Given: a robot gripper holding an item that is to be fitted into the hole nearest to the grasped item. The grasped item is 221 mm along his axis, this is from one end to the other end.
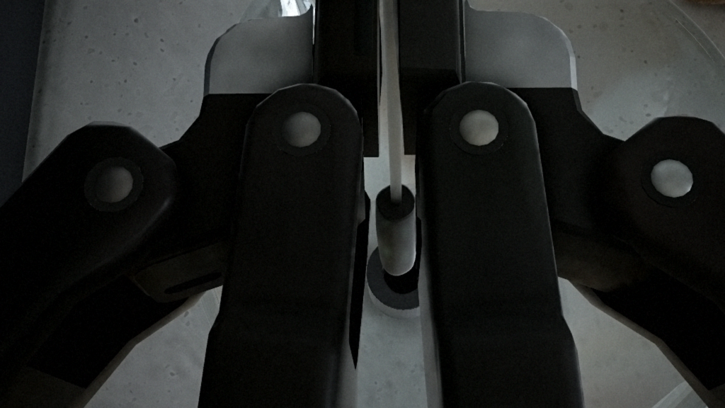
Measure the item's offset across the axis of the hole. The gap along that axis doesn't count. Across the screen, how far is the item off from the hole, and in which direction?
2.8 mm to the left
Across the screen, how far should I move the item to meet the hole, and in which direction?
2.8 mm to the right
